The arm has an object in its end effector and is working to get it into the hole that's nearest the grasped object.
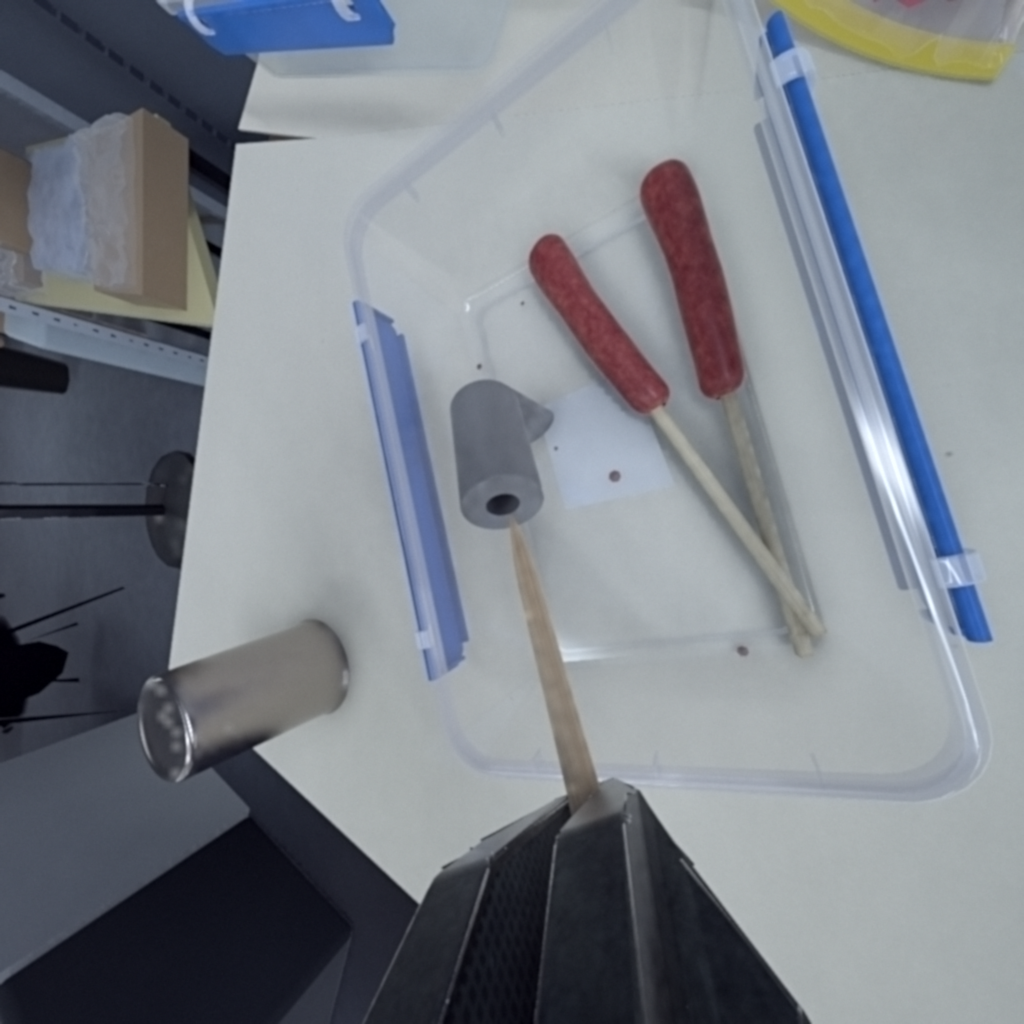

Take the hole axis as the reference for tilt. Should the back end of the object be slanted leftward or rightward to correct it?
It should be slanted leftward.
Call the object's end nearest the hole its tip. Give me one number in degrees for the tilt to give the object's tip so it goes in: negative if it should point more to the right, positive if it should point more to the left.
-2°
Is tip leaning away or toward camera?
away
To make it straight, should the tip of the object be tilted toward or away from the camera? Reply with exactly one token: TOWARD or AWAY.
TOWARD
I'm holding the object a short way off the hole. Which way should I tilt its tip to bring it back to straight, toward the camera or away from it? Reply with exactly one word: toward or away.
toward
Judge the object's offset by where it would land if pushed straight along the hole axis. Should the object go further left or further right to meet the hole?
left
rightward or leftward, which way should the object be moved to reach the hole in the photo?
leftward
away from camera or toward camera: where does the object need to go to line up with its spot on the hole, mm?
away from camera, 4.4 mm
